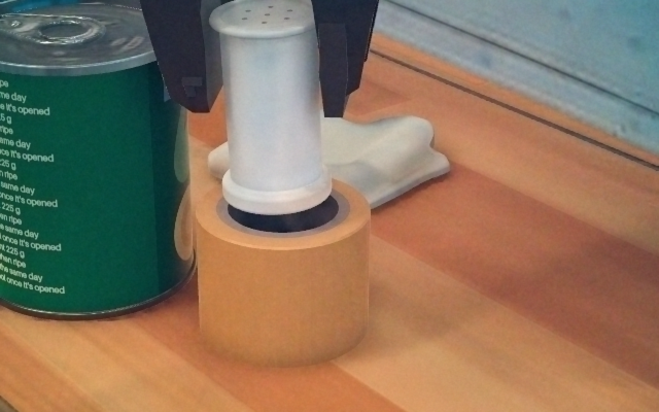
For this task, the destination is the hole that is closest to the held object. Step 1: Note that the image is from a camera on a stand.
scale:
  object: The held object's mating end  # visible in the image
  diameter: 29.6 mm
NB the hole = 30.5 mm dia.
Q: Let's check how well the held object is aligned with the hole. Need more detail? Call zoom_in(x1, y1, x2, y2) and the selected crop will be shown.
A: zoom_in(130, 0, 450, 320)
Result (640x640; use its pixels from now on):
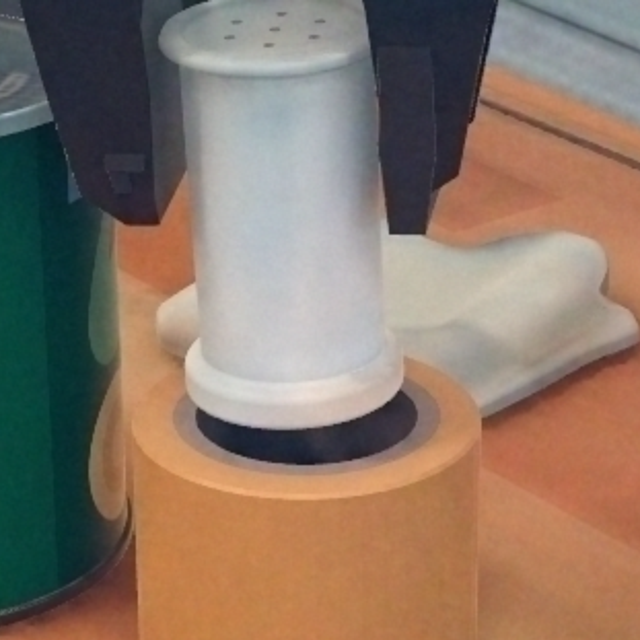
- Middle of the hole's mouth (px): [306, 414]
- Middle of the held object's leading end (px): [295, 384]
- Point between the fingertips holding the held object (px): [283, 194]
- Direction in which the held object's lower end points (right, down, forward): [0.04, 0.90, 0.43]
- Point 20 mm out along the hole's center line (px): [305, 280]
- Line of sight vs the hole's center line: 64°
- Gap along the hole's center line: 5.5 mm
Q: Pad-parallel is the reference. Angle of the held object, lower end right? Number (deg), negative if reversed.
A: 0
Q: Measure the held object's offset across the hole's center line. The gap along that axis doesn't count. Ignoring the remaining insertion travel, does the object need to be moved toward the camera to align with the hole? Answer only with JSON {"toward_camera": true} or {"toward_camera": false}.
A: {"toward_camera": false}
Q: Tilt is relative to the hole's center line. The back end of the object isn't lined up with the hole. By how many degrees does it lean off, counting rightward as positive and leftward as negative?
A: -3°
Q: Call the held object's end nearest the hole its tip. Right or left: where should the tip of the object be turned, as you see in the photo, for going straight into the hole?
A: left
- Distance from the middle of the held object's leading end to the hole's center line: 2.4 mm
